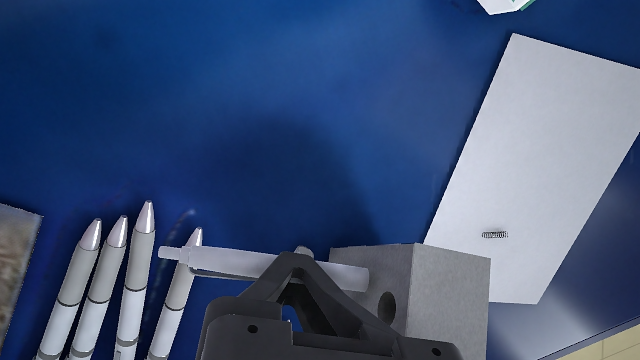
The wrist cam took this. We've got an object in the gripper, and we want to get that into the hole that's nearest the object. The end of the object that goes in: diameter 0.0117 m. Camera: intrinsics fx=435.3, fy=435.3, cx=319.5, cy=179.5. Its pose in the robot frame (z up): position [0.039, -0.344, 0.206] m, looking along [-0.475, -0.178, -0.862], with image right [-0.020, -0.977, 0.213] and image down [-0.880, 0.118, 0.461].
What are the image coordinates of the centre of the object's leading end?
(365, 280)

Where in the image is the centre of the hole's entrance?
(386, 309)

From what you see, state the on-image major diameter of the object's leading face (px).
24 px

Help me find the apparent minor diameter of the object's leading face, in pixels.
7 px

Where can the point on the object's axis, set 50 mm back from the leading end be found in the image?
(262, 266)

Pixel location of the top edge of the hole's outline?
(388, 291)

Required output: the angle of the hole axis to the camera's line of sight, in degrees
59°

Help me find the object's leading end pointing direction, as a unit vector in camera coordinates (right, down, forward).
[0.97, 0.17, 0.19]

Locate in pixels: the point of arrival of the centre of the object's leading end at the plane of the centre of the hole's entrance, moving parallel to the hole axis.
(368, 280)

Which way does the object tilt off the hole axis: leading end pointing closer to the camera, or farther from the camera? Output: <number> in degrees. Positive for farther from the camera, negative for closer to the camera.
-10

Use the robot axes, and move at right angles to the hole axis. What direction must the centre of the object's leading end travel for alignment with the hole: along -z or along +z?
+z

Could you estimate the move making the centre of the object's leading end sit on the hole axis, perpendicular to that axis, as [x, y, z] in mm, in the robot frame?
[2.3, -0.9, 21.9]

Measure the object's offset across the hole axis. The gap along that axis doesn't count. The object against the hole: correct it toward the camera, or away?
toward the camera

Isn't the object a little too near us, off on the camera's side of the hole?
No

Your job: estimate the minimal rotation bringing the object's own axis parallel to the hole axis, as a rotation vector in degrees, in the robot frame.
[6, -3, -7]

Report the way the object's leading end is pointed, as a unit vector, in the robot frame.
[-0.26, -0.96, 0.12]
